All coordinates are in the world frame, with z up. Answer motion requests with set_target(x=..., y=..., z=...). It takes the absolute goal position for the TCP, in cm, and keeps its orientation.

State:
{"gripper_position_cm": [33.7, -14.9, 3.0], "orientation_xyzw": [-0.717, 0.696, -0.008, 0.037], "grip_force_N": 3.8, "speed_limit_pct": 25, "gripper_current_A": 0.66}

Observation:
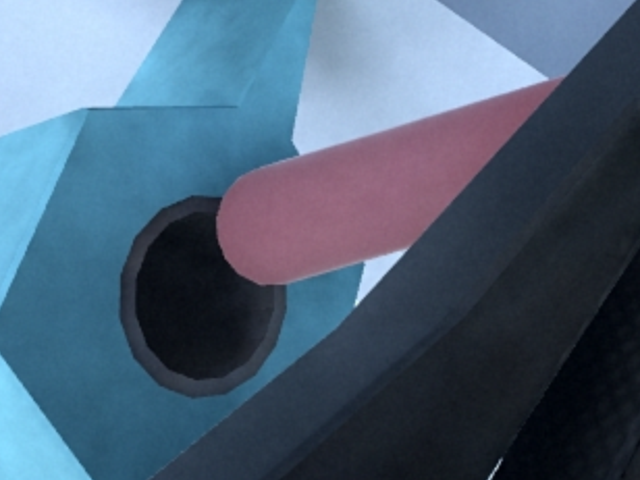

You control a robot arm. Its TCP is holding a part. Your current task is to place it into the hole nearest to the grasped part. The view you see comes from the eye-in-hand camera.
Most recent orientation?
[-0.717, 0.696, -0.008, 0.037]
